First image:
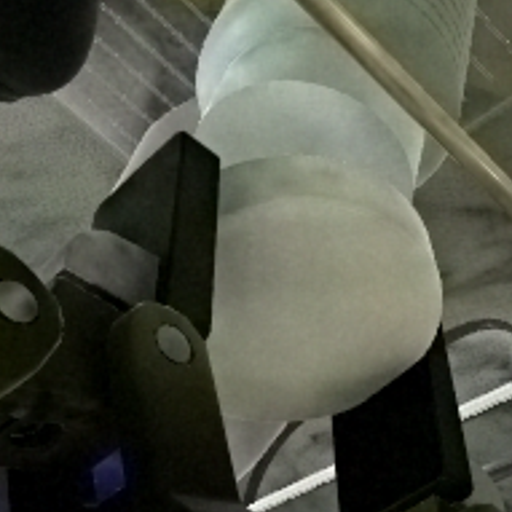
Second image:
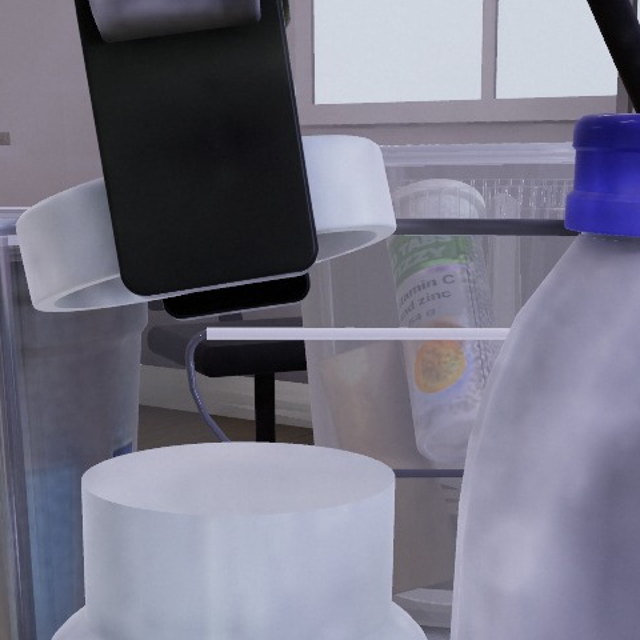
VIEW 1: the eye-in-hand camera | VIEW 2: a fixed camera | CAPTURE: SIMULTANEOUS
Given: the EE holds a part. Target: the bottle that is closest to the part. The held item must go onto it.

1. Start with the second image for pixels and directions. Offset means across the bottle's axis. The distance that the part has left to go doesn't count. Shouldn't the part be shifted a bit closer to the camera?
Yes
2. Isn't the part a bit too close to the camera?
No
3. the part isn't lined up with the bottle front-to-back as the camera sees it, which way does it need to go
forward, toward the camera
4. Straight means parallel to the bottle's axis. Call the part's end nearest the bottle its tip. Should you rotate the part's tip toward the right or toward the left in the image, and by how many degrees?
Toward the left, 11°
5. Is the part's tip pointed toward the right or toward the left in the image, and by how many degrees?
Toward the right, 11°
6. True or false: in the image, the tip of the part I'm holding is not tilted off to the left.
True
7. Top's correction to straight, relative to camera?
11° toward the camera.
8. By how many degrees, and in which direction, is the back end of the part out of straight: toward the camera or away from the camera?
11°, away from the camera
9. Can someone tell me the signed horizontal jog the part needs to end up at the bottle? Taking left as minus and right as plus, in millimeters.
+2.2 mm
